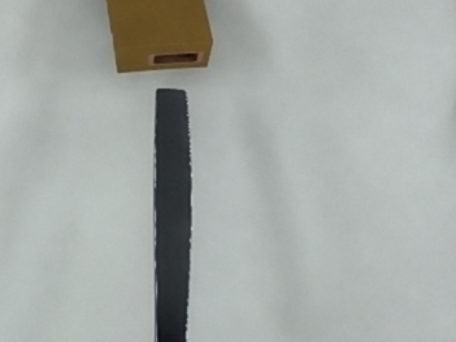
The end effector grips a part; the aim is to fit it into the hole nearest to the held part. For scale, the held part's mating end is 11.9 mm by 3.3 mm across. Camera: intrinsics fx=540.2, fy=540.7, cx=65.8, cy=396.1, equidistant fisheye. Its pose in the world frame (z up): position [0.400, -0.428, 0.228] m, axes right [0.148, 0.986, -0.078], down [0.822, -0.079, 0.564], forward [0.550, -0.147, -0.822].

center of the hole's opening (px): (175, 58)
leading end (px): (171, 90)
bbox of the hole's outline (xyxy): [153, 52, 198, 64]
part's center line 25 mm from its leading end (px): (172, 159)
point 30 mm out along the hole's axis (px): (189, 136)
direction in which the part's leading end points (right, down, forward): [0.02, -0.99, -0.11]
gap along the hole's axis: 14.1 mm
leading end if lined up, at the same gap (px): (182, 93)
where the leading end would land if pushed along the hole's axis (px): (164, 55)
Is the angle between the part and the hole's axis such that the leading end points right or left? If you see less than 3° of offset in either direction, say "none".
right
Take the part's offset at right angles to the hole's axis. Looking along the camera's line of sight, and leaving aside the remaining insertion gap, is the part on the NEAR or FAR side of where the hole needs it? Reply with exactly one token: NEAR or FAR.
NEAR
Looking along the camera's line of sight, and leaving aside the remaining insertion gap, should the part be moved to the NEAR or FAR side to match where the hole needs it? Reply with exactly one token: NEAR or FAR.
FAR
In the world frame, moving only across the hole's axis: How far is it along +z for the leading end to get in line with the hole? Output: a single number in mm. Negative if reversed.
-2.7
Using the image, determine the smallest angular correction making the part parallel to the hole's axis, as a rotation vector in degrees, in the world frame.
[-3, 0, 6]
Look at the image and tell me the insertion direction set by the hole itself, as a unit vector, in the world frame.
[-0.88, 0.00, -0.47]
